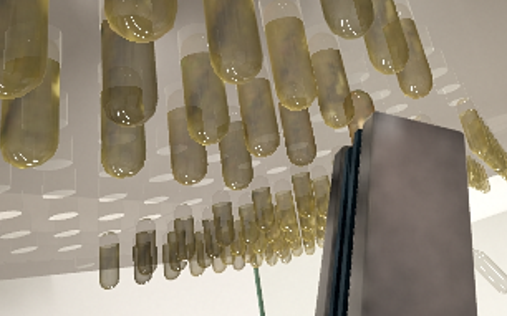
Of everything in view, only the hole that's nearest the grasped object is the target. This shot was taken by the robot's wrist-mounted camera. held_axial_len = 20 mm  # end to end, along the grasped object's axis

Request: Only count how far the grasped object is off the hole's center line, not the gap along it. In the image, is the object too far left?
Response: Yes

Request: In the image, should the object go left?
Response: No

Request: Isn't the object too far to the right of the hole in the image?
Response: No

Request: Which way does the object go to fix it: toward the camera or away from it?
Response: Away from the camera, 3.9 mm.

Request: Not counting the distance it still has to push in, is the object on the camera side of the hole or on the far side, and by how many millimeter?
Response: On the camera side, 3.9 mm.
